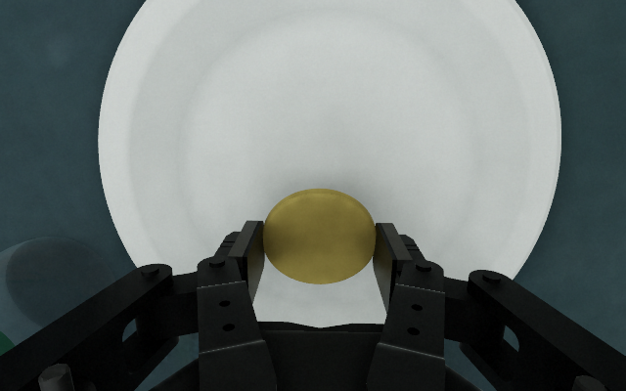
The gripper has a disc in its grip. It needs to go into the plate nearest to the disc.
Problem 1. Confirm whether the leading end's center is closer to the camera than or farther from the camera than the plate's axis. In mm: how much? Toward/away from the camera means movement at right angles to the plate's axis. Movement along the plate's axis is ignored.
Farther, 22.2 mm
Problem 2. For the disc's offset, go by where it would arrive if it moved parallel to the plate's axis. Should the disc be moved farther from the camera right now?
No
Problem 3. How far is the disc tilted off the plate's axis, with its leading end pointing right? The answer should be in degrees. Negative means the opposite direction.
2
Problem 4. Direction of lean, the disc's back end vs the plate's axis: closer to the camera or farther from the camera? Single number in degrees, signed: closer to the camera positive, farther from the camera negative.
-15
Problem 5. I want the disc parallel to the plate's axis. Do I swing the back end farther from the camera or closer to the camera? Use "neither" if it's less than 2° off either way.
Closer
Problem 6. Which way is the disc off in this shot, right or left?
It's off to the left.
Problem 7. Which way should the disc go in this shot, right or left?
It should go right.
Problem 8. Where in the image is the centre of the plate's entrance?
(328, 181)
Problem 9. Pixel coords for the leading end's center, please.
(319, 235)
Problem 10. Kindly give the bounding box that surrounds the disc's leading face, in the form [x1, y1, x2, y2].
[263, 187, 375, 276]
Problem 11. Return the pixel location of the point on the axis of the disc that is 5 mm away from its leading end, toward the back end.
(319, 242)
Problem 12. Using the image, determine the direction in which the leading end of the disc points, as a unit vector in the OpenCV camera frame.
[0.02, -0.52, 0.85]
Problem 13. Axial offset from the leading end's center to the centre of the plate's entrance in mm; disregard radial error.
Hard to tell when looking along the axis: roughly 0 to 15 mm. A side view would settle it.
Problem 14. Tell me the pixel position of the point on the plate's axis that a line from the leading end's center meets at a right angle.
(329, 185)
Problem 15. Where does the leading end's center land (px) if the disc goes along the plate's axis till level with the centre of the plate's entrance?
(319, 228)
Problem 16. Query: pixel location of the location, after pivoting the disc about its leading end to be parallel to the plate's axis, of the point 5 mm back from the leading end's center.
(319, 239)
